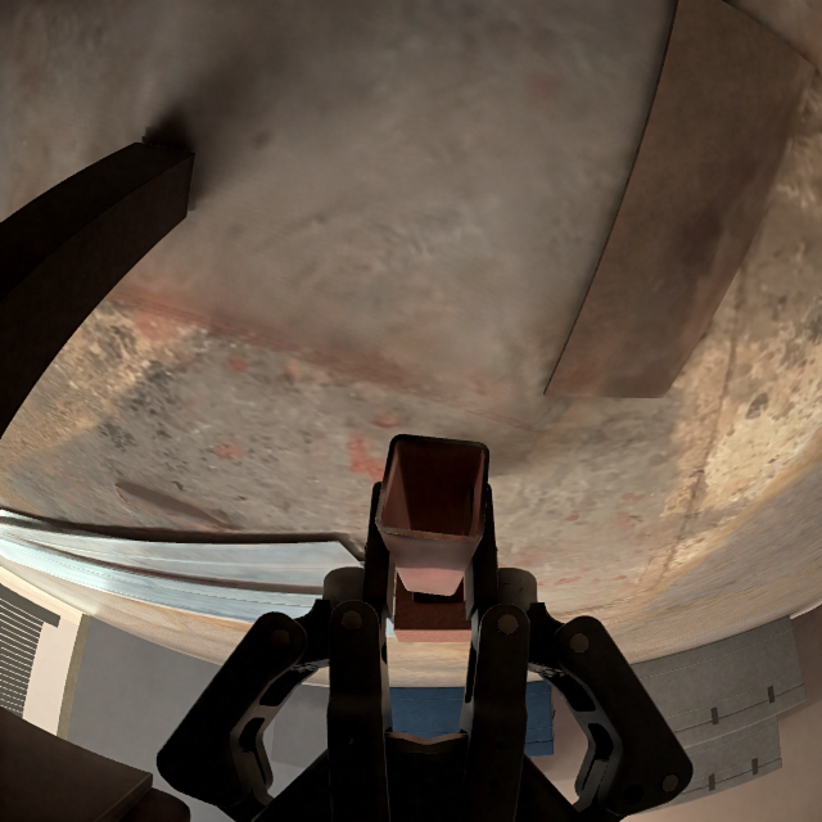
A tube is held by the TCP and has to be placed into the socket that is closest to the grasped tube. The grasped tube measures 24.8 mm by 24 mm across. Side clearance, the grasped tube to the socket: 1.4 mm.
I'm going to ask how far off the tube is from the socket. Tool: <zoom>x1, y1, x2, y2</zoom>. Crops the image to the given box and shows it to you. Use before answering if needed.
<zoom>340, 450, 540, 650</zoom>
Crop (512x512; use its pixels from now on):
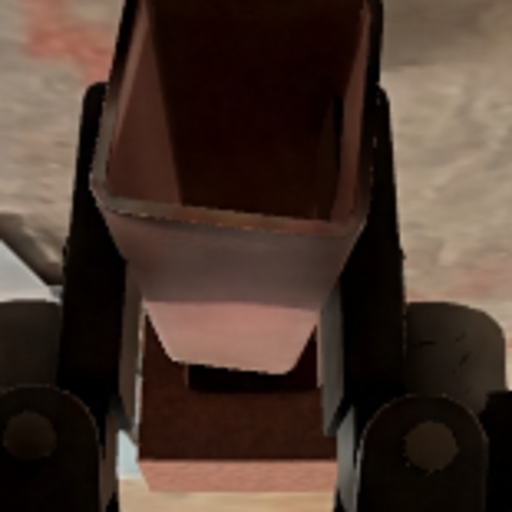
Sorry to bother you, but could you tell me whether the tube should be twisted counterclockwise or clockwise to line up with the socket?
Counterclockwise
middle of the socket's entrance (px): (254, 326)
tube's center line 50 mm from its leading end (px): (239, 241)
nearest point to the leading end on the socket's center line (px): (254, 302)
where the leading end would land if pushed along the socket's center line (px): (237, 326)
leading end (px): (237, 302)
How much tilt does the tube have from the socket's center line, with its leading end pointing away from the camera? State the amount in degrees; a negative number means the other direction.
+9.8
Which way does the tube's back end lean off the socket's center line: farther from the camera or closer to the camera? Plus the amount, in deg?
closer, 9.8°
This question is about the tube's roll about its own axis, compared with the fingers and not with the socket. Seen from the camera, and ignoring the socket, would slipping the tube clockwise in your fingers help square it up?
No
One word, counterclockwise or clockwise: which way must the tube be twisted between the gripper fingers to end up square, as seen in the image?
counterclockwise
